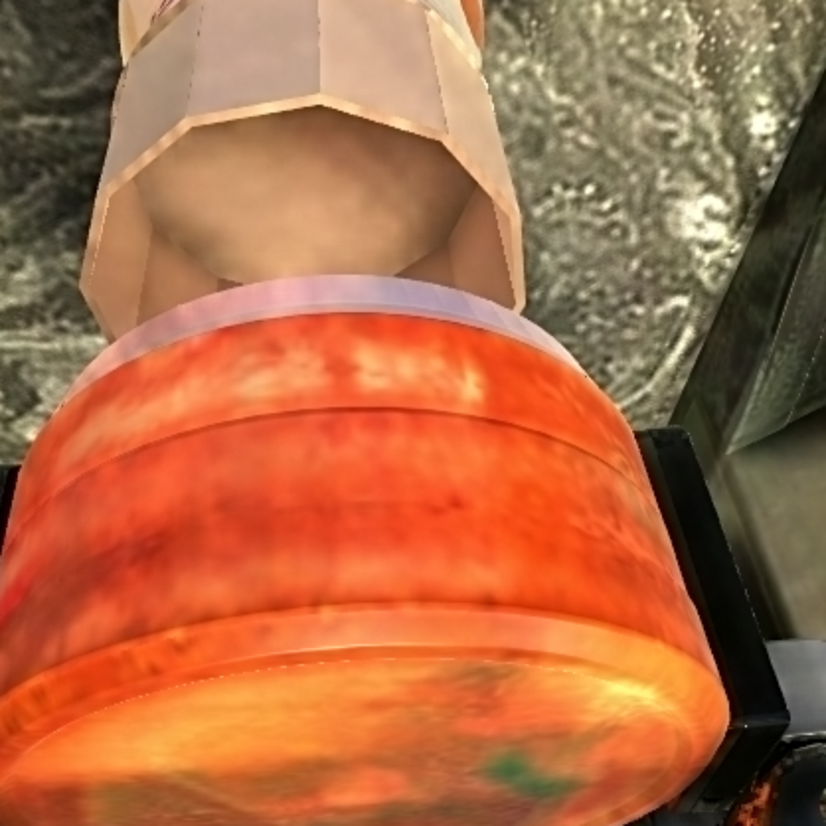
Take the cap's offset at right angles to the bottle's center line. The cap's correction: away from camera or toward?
Away from the camera.
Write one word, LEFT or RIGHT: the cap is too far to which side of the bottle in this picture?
RIGHT
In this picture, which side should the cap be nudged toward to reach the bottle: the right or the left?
It should be nudged toward the left.
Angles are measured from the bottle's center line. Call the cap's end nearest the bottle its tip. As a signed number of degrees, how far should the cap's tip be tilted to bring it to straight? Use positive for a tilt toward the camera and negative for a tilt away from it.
-2.9°
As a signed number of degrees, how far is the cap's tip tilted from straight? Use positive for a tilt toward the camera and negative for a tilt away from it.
+2.9°
